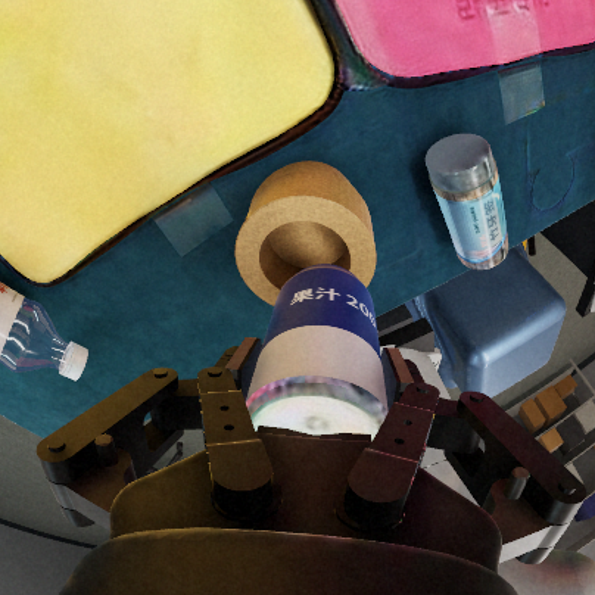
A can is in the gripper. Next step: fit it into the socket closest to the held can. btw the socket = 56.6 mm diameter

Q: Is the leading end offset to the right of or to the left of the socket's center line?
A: right
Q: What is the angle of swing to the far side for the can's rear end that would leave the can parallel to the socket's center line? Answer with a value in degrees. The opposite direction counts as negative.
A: +10.1
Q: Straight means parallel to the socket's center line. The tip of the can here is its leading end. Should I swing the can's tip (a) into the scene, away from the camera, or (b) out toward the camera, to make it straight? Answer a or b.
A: b
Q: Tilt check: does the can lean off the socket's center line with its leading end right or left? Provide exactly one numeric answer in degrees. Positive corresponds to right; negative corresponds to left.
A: +1.0
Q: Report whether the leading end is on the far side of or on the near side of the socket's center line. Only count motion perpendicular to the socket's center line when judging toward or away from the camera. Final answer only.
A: far side
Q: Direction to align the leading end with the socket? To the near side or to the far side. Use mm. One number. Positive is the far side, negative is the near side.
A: -14.3
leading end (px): (325, 301)
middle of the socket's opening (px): (304, 261)
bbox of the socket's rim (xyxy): [259, 220, 350, 297]
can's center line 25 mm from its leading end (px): (323, 325)
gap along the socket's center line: 18.3 mm
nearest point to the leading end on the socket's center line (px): (301, 279)
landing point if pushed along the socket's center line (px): (326, 282)
